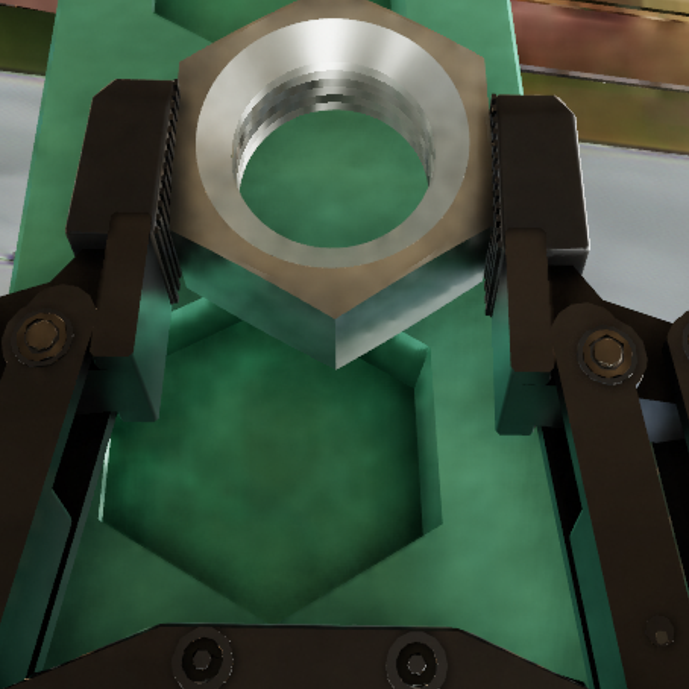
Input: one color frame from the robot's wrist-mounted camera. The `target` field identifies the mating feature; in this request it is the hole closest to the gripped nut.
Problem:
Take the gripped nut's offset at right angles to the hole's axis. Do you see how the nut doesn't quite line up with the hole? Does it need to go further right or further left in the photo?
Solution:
It needs to go further left.
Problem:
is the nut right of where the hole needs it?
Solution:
yes
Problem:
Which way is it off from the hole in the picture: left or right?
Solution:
Right
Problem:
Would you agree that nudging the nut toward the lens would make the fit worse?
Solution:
No
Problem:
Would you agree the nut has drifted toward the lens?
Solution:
No
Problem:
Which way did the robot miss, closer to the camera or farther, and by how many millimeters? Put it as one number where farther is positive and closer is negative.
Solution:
+19.4 mm
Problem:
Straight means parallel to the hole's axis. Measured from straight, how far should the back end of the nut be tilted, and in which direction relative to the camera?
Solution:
12°, away from the camera
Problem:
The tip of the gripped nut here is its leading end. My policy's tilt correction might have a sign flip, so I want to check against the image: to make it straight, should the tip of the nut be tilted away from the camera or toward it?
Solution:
The tip should be tilted toward the camera.
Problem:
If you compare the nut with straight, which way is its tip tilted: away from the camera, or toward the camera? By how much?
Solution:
Away from the camera, 12 degrees
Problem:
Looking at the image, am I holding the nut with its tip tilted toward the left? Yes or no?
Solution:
No
